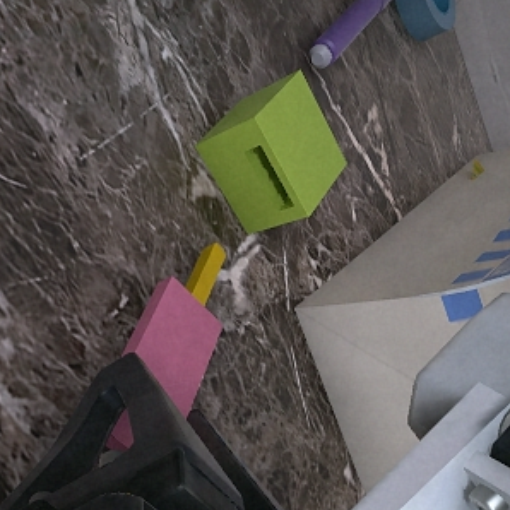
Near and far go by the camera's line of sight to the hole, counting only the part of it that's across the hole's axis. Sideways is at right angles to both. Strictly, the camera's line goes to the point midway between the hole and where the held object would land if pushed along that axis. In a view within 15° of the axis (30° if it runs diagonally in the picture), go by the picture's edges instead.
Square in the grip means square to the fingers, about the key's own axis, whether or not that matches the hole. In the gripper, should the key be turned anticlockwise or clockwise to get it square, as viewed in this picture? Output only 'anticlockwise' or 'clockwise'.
clockwise
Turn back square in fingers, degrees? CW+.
+6°
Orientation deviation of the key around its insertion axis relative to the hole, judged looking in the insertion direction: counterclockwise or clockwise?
counterclockwise
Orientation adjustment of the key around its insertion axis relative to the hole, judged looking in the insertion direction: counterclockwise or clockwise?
clockwise
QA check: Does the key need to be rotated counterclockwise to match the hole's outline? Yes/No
No
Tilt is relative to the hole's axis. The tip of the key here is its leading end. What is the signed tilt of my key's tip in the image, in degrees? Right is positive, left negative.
-11°
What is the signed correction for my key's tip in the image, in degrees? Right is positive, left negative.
11°
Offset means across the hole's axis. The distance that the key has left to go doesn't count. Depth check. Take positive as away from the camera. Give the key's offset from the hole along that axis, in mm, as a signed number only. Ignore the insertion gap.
+13.5
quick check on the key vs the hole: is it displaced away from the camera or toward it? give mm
away from the camera, 13.5 mm
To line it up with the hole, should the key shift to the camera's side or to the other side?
the camera's side
